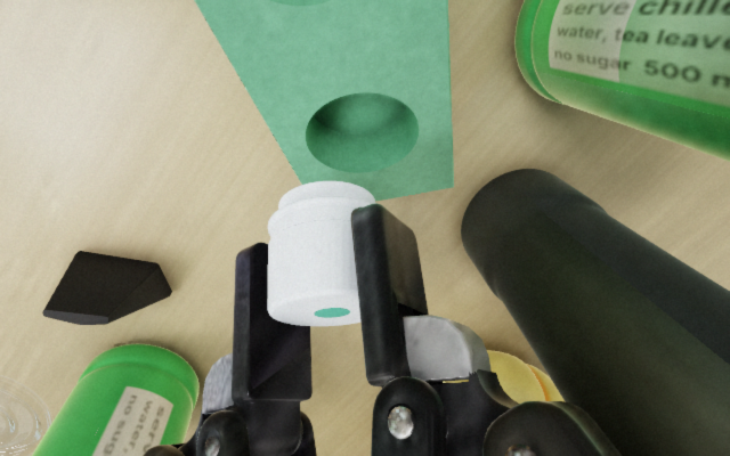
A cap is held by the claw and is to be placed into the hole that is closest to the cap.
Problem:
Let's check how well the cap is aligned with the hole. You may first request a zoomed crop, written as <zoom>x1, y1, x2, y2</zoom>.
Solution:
<zoom>100, 80, 450, 430</zoom>
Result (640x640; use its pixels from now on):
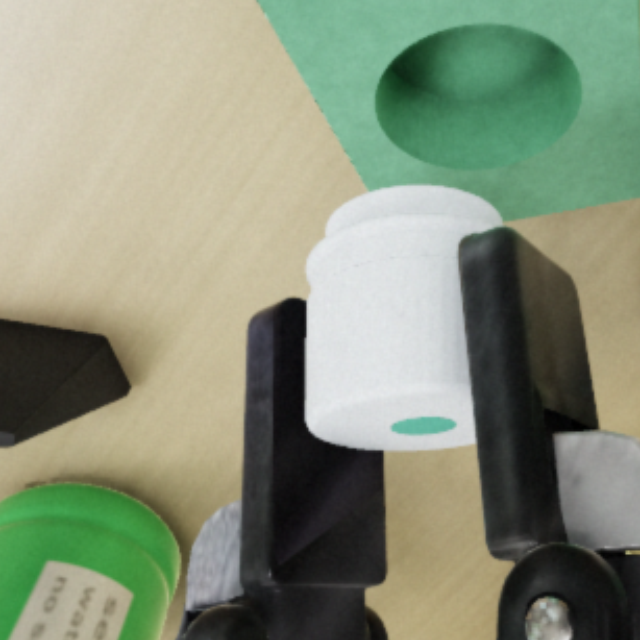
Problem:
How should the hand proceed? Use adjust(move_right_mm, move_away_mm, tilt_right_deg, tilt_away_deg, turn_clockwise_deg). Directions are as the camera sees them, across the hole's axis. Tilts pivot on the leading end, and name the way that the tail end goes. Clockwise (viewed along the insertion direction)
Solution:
adjust(11.1, 0.6, 0, -4, 0)
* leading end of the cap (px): x=415, y=231
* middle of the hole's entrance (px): x=479, y=105
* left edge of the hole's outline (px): x=375, y=111
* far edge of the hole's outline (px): x=479, y=169
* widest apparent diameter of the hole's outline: 208 px
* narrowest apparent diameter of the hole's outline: 144 px
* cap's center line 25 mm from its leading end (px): x=422, y=398
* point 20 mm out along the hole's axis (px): x=488, y=205
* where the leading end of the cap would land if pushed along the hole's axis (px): x=410, y=107
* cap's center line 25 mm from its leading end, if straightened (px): x=421, y=393
